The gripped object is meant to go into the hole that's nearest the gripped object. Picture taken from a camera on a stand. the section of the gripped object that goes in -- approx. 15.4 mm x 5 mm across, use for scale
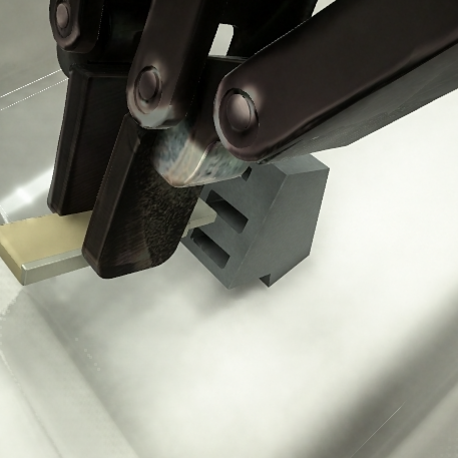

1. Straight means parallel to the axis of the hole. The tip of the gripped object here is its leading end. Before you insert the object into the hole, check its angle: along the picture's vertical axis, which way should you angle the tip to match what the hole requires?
Down

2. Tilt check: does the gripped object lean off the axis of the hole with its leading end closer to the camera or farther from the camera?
closer

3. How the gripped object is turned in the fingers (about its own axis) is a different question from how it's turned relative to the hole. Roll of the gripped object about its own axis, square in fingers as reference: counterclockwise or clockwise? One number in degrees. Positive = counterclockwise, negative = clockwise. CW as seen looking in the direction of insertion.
0.0

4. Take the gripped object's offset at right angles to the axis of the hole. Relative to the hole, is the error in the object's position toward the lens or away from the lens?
Toward the lens

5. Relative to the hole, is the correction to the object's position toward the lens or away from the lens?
Away from the lens

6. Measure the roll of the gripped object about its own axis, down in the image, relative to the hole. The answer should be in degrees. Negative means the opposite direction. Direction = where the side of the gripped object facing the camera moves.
-1.6

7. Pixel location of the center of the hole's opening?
(226, 210)

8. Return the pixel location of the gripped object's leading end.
(202, 205)

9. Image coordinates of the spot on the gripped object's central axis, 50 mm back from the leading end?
(32, 249)

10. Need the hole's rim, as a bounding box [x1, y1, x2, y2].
[206, 190, 247, 232]

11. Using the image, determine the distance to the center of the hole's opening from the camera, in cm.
15.0 cm

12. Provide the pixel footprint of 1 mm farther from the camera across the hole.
2.5

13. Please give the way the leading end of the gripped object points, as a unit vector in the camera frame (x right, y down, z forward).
[0.69, -0.22, 0.69]

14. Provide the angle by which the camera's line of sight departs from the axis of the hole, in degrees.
42.5°

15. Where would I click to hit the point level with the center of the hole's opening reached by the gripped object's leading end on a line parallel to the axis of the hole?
(230, 199)
